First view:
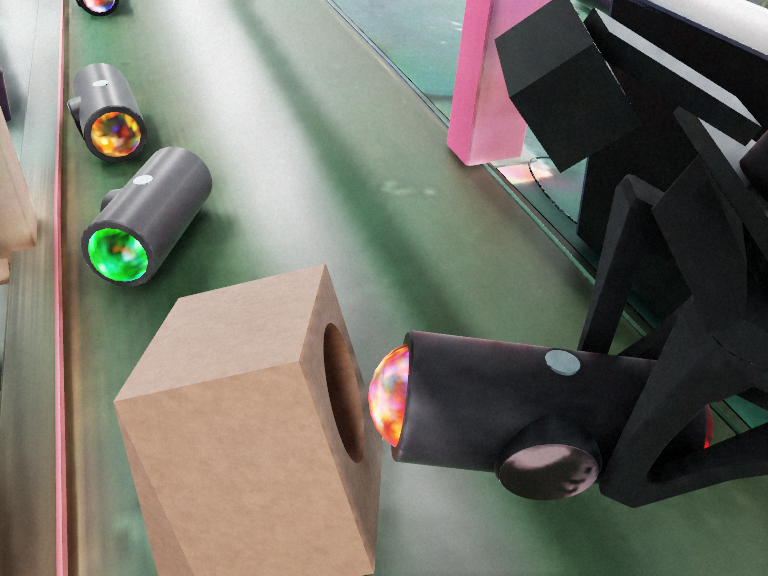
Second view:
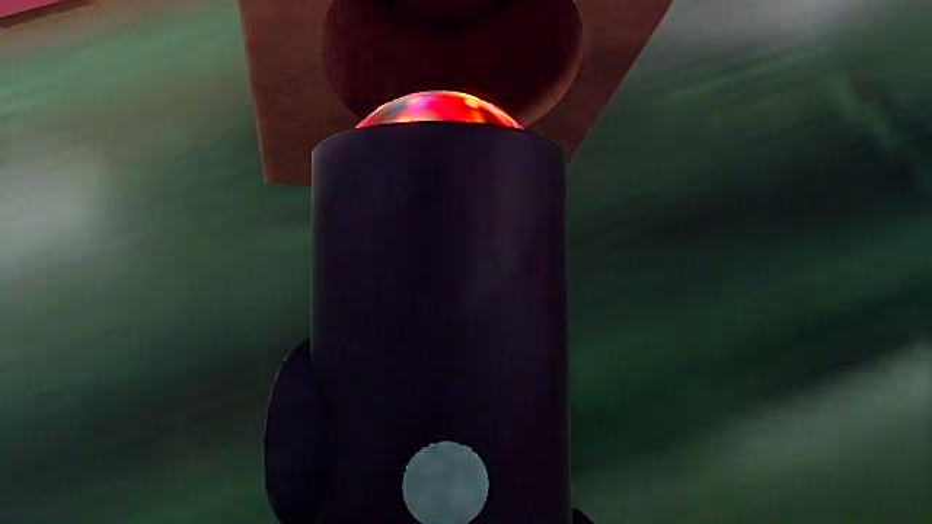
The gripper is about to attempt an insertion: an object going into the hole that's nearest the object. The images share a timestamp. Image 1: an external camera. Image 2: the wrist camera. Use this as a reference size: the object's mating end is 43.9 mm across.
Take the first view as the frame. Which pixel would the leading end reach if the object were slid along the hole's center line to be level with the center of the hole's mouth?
(344, 396)
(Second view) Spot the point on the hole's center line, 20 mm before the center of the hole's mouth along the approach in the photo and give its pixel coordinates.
(457, 151)
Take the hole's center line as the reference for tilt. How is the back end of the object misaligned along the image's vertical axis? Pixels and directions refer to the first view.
Tilted down
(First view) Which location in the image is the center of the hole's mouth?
(345, 392)
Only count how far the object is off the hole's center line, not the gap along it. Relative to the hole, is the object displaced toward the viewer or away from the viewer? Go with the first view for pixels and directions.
Toward the viewer
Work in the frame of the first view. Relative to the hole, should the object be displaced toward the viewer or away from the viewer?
Away from the viewer
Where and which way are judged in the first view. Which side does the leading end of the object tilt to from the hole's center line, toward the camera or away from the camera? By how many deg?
toward, 15 deg
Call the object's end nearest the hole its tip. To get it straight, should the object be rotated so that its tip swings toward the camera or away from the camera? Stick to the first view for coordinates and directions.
Away from the camera
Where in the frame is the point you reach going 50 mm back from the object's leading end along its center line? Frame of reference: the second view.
(441, 381)
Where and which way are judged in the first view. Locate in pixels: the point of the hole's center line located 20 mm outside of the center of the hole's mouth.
(402, 380)
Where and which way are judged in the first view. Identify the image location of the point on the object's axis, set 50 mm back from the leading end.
(515, 408)
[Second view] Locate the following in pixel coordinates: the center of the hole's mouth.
(453, 64)
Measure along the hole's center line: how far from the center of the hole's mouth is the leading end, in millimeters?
8.8 mm
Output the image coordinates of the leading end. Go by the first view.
(369, 391)
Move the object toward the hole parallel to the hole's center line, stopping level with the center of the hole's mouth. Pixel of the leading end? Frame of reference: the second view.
(438, 62)
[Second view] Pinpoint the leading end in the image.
(439, 98)
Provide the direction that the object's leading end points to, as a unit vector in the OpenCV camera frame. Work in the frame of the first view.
[-0.99, -0.12, -0.07]
